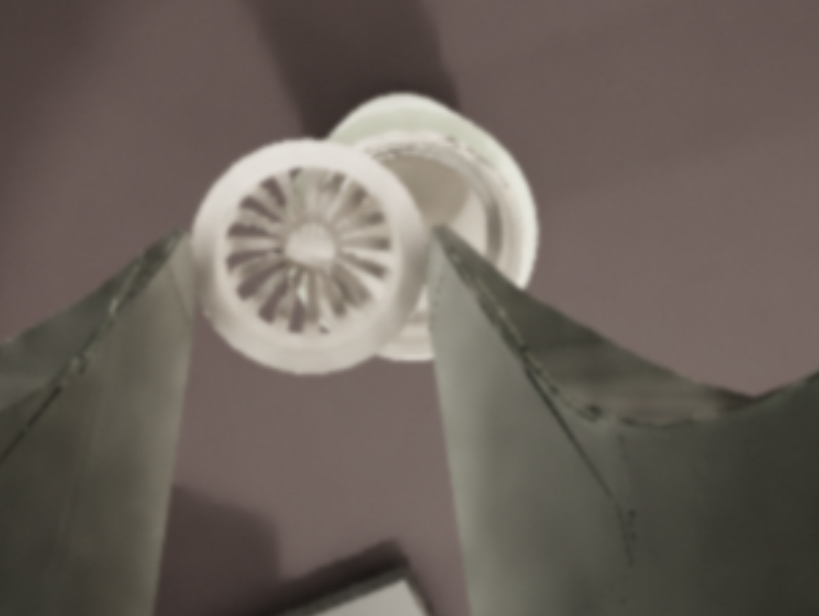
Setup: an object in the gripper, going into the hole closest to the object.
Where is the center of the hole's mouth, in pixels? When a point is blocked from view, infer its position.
[410, 251]
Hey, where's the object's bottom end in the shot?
[311, 242]
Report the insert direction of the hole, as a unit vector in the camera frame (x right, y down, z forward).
[0.06, -0.21, 0.98]
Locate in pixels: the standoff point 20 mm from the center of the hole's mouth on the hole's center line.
[412, 272]
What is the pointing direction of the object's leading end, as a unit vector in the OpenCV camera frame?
[0.01, -0.20, 0.98]
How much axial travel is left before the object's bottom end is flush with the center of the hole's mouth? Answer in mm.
Hard to tell from nearly end-on: roughly 3 to 22 mm. A side view would settle it.
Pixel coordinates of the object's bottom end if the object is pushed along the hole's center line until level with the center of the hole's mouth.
[319, 225]
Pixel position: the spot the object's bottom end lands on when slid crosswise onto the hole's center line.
[412, 272]
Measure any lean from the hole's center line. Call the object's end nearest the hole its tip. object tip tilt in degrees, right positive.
-3
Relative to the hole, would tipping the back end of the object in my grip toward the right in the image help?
No
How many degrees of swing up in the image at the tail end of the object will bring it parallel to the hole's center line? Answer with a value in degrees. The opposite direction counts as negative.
0
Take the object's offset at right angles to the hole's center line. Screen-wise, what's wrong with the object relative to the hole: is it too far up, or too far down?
It's too far up on the screen.
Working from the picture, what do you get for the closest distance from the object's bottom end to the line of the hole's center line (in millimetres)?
20.6
